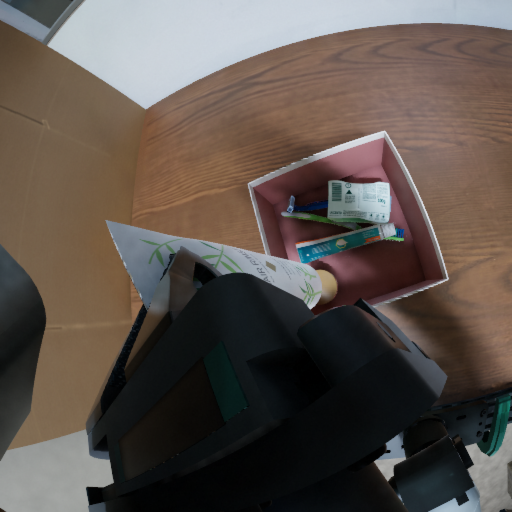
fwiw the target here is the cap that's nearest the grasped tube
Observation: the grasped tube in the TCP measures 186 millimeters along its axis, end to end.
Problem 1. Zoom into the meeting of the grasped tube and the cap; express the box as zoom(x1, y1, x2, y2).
zoom(200, 200, 420, 420)
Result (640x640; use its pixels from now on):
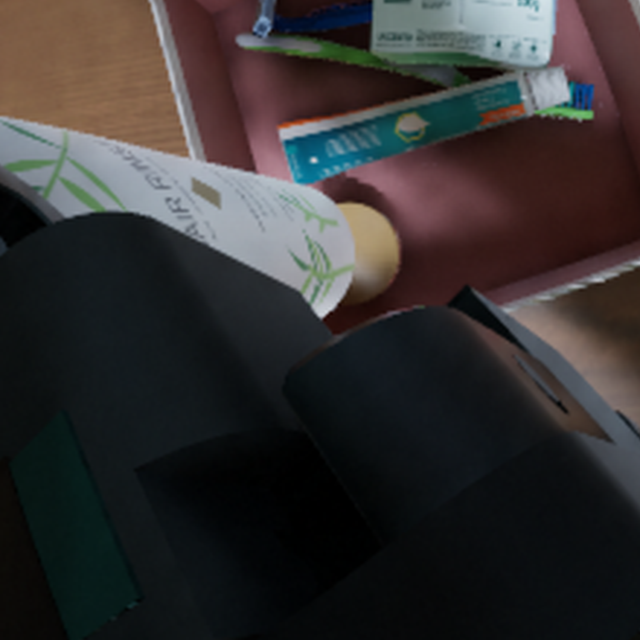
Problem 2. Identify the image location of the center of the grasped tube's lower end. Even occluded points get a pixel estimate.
[287, 255]
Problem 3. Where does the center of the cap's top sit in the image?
[348, 253]
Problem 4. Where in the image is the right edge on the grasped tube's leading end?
[356, 254]
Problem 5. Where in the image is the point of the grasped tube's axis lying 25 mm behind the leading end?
[261, 254]
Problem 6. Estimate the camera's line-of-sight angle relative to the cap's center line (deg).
9°
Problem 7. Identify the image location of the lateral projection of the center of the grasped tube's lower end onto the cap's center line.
[304, 252]
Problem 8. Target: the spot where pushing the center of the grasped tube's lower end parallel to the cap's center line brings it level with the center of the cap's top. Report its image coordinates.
[335, 255]
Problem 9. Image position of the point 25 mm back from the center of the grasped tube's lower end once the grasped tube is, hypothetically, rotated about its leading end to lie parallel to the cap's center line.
[267, 255]
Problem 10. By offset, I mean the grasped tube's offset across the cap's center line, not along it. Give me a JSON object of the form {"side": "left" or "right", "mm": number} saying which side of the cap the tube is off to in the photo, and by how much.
{"side": "left", "mm": 6.0}
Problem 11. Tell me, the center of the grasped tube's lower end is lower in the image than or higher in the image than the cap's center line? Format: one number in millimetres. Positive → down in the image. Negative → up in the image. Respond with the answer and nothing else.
0.9
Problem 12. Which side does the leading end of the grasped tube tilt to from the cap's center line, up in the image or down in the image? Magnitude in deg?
0°
